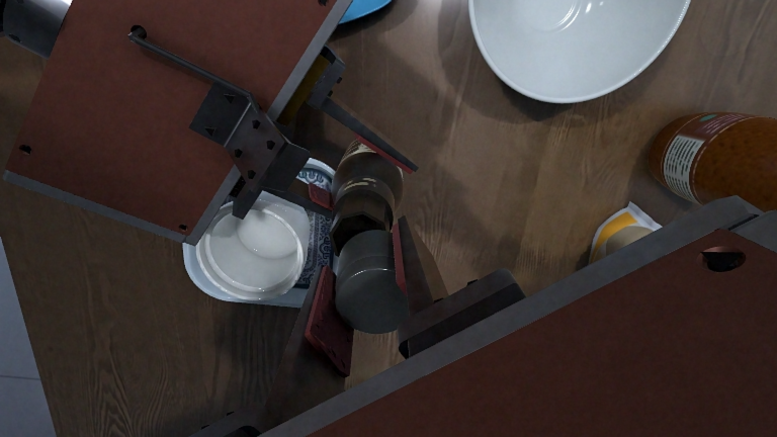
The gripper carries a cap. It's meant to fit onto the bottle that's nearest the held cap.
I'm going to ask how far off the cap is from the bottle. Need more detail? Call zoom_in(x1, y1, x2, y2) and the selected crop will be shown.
zoom_in(290, 180, 450, 340)
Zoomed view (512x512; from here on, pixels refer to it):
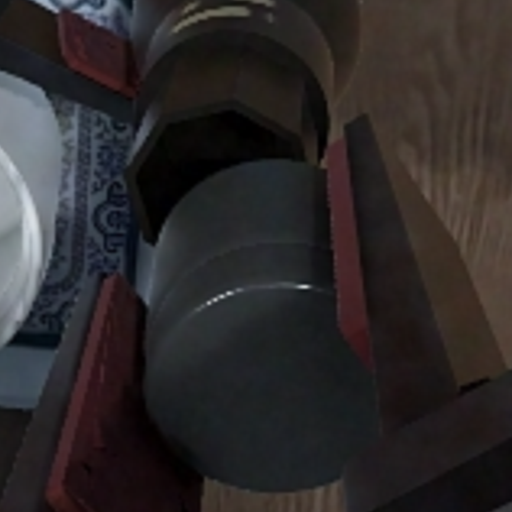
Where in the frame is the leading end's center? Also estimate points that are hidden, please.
[275, 266]
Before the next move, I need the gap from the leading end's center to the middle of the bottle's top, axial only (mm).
5.8 mm
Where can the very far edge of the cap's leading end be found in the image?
[263, 365]
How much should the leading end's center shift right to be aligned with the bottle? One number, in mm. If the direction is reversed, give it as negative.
-8.1
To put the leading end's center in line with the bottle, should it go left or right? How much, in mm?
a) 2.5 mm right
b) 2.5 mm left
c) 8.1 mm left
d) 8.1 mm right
c
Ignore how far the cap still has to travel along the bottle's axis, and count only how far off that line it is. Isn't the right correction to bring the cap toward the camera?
Yes
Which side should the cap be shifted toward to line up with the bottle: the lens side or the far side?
the lens side
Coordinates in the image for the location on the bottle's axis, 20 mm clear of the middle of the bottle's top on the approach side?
[209, 261]
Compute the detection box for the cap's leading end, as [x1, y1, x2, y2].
[155, 160, 394, 365]
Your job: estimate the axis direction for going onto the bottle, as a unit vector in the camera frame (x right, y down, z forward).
[0.00, -0.36, 0.93]
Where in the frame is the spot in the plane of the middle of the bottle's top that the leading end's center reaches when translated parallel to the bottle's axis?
[276, 246]
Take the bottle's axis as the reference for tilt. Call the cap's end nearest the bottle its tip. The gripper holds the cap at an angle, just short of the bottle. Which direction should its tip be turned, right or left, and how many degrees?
Right, 3 degrees
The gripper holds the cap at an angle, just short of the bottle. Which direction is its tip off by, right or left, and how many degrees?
Left, 3 degrees
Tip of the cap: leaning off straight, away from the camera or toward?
Toward
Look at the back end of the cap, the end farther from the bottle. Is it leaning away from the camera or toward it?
Away
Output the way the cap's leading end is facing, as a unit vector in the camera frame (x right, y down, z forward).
[-0.05, -0.42, 0.91]
